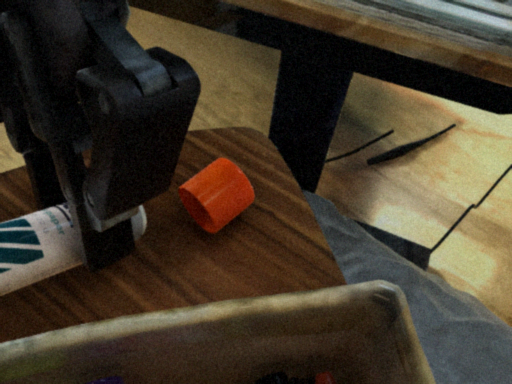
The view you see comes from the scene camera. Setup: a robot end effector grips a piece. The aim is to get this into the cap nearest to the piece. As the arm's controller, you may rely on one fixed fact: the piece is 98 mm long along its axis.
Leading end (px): (133, 212)
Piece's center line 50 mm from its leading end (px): (27, 249)
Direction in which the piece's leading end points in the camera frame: [0.72, -0.28, 0.64]
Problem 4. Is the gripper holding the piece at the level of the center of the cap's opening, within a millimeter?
No
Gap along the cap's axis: 22.7 mm
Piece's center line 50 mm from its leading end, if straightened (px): (39, 282)
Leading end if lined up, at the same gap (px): (158, 240)
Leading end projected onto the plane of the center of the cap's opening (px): (172, 183)
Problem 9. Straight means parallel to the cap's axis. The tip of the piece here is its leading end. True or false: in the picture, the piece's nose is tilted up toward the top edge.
False
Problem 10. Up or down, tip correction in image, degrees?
Up 15°
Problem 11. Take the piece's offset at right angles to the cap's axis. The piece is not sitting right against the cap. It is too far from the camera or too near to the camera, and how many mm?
Too far from the camera, by 4.3 mm.
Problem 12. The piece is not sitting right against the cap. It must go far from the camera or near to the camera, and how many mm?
Near to the camera, by 4.3 mm.
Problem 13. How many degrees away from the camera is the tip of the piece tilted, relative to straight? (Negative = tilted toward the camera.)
19°
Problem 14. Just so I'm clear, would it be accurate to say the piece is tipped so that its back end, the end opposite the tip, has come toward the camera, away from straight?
Yes
